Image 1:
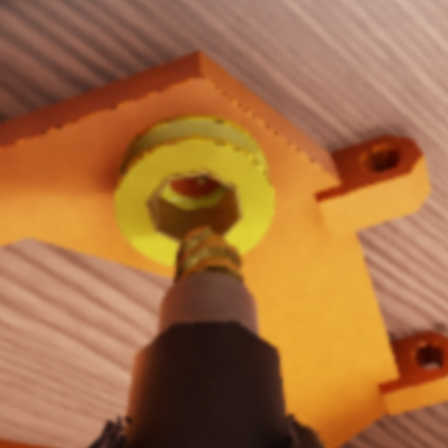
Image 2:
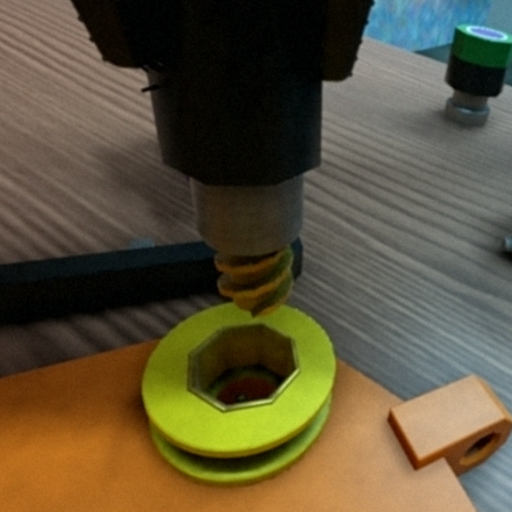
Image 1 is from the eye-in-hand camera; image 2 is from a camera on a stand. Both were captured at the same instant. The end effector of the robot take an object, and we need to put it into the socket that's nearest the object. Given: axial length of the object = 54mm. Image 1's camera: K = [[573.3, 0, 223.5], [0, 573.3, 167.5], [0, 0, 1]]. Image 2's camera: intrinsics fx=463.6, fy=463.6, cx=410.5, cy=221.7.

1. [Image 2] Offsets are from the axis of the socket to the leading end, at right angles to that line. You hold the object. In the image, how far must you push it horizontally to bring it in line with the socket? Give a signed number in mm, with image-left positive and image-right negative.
+2.4 mm
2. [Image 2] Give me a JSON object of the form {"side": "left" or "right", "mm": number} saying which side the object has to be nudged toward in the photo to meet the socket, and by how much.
{"side": "left", "mm": 2.4}
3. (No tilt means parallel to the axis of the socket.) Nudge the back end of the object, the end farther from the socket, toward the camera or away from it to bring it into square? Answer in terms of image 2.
Toward the camera
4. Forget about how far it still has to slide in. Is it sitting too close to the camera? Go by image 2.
No
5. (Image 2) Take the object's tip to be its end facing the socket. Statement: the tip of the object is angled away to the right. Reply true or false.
true
